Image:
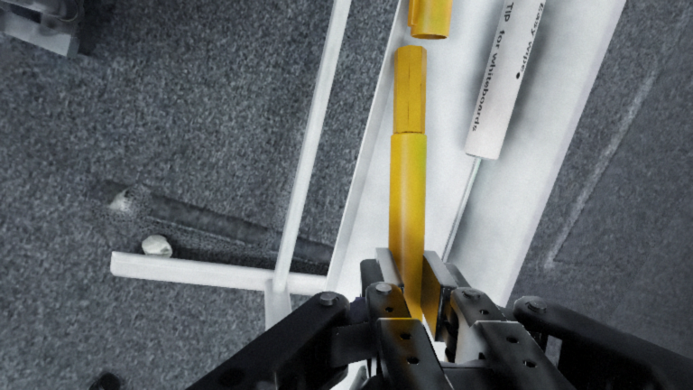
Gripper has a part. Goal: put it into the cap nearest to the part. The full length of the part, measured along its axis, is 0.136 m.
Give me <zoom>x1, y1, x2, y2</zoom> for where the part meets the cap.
<zoom>310, 0, 480, 170</zoom>
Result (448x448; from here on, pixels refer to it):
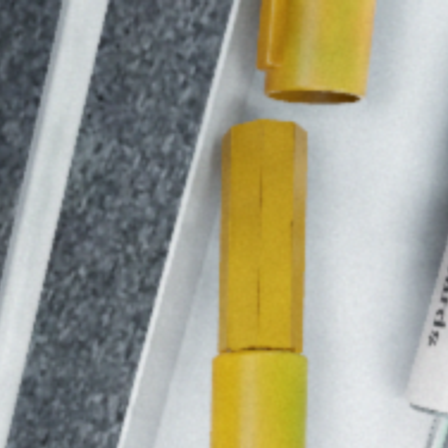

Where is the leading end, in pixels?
(264, 135)

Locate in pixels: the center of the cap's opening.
(314, 97)

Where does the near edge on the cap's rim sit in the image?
(315, 90)

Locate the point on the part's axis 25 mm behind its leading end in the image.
(261, 288)

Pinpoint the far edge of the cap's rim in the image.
(312, 103)

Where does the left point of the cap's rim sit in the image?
(267, 95)

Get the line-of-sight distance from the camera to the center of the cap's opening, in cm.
17.2 cm

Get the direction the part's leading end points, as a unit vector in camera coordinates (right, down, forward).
[0.02, -1.00, -0.02]

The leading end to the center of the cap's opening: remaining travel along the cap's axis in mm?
6.0 mm

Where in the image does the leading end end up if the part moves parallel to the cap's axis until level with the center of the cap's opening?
(268, 95)

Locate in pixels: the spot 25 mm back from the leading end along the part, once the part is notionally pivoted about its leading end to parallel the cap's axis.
(248, 291)

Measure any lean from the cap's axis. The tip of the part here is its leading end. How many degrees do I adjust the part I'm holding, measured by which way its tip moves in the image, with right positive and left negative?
5°

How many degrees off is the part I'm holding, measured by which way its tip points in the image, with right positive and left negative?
-5°

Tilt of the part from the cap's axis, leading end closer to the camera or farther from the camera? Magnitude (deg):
15° farther
